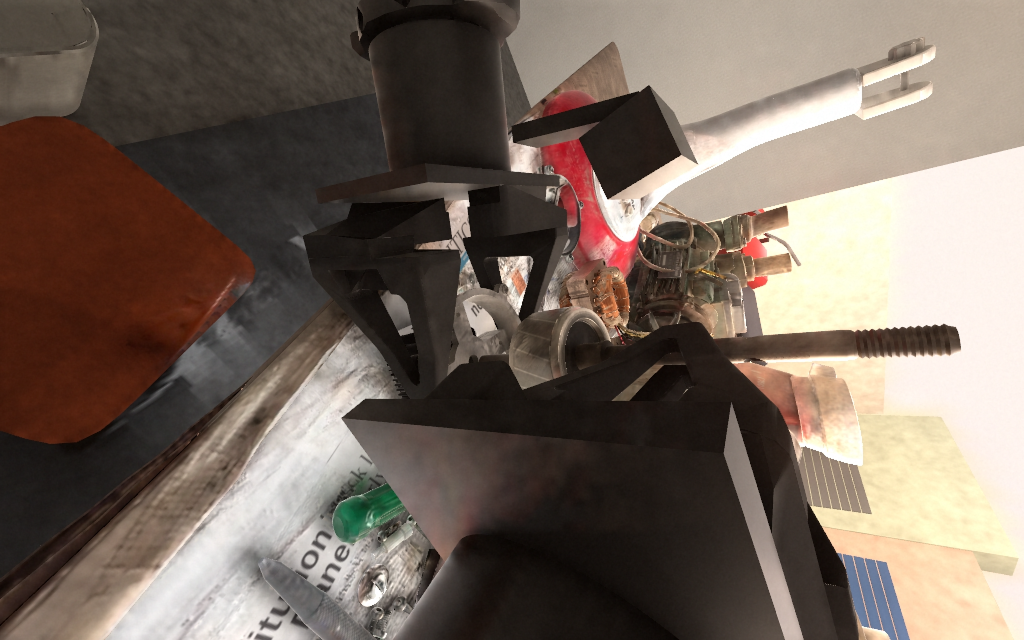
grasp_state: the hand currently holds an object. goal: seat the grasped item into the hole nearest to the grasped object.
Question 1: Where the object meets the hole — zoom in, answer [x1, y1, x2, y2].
[450, 310, 550, 410]
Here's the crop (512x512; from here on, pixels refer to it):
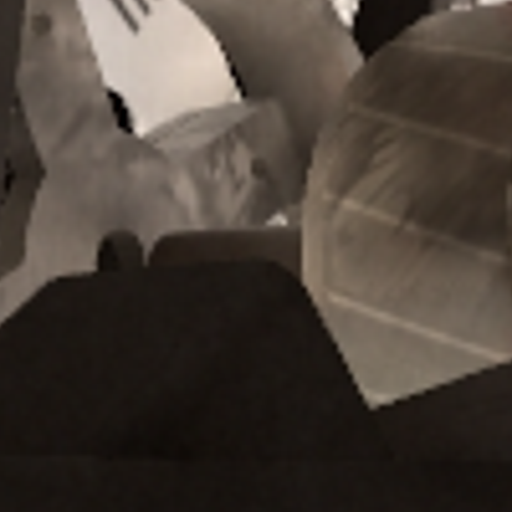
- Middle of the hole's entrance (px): [121, 266]
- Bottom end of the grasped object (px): [175, 267]
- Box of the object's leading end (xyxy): [148, 232, 201, 303]
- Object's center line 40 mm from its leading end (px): [455, 253]
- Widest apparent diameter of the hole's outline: 76 px
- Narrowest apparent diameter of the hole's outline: 50 px
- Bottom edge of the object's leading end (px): [176, 303]
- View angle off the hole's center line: 49°
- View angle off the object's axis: 41°
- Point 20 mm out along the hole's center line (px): [267, 256]
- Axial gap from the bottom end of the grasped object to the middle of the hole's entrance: 4 mm
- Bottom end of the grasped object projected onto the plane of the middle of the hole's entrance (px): [144, 269]
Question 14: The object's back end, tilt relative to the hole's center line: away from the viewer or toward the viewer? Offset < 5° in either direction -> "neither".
Toward
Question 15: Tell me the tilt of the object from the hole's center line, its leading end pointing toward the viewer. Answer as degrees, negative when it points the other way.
-9
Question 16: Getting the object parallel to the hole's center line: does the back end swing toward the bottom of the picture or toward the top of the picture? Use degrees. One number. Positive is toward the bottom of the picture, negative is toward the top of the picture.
0
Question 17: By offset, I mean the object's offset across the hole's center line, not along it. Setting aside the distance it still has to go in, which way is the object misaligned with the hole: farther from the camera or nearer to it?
Farther
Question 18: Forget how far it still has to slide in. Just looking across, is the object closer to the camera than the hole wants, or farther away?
farther away
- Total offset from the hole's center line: 4 mm
